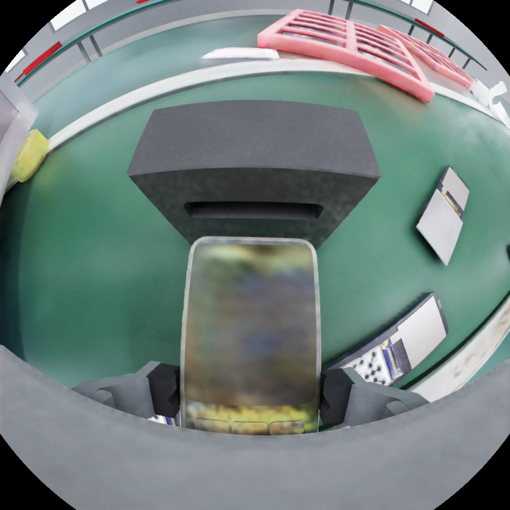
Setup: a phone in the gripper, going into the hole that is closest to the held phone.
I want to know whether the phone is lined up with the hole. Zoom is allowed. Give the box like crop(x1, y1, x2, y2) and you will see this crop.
crop(70, 150, 380, 460)
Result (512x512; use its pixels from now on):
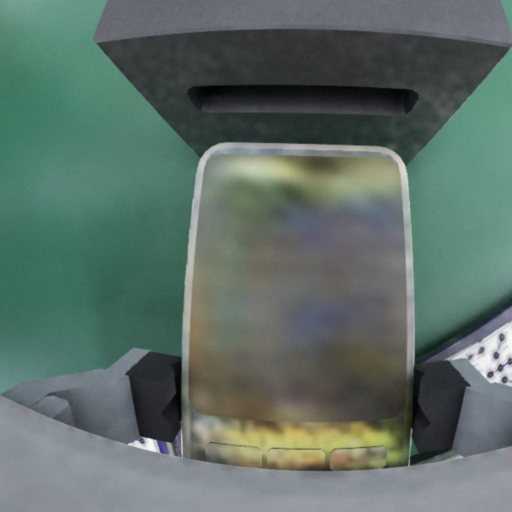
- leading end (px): (302, 149)
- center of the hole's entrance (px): (302, 100)
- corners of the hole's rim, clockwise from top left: (181, 86), (423, 90), (407, 116), (199, 112)
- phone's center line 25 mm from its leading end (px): (300, 238)
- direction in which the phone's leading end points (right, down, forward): [0.02, -0.93, 0.36]
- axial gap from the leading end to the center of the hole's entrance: 0.95 cm
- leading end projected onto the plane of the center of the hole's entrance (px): (303, 118)

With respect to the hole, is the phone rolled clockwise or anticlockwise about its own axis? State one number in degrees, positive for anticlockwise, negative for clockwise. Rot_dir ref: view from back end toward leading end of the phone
-2

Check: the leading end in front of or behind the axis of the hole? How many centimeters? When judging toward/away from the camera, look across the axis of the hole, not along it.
1.14 cm behind

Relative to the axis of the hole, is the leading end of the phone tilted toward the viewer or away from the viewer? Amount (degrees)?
6° away
